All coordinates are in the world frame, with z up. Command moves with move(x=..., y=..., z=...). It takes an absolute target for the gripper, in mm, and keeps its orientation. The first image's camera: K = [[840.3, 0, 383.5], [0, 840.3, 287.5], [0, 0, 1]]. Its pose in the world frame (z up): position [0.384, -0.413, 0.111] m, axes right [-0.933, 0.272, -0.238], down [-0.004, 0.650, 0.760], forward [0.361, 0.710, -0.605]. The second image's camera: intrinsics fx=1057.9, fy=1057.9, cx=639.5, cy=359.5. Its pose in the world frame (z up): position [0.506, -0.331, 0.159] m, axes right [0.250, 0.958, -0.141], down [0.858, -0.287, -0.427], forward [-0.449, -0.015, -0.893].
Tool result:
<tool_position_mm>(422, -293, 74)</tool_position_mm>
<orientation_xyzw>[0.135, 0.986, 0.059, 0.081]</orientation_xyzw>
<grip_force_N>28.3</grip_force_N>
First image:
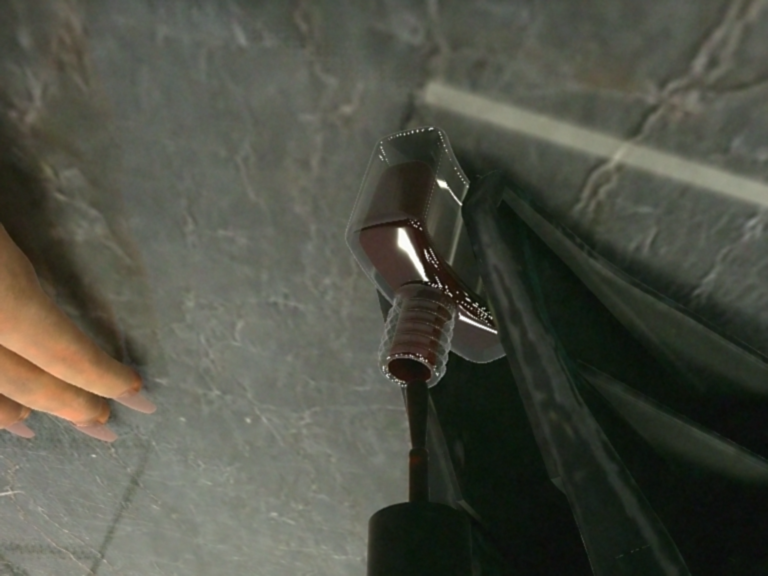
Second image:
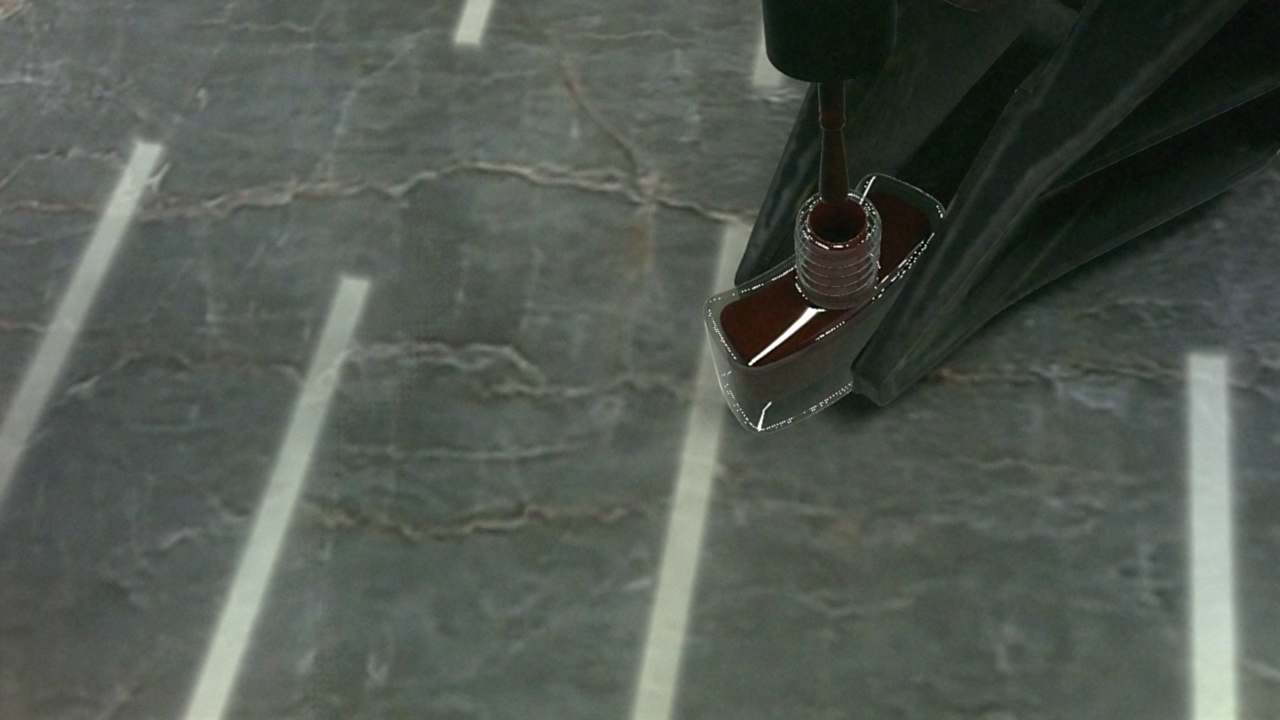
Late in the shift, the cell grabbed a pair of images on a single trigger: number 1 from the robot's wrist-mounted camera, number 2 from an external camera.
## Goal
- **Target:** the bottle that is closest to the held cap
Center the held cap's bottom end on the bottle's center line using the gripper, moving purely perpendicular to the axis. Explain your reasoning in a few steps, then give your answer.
Now at (422, -293, 74)
Move by (2, 0, 0)
x: 422 + 2 = 424
y: -293 + 0 = -293
z: 74 + 0 = 74
=> move(x=424, y=-293, z=74)
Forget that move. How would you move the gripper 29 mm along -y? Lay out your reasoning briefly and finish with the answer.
Now at (422, -293, 74)
Move by (0, -29, 0)
x: 422 + 0 = 422
y: -293 - 29 = -322
z: 74 + 0 = 74
=> move(x=422, y=-322, z=74)
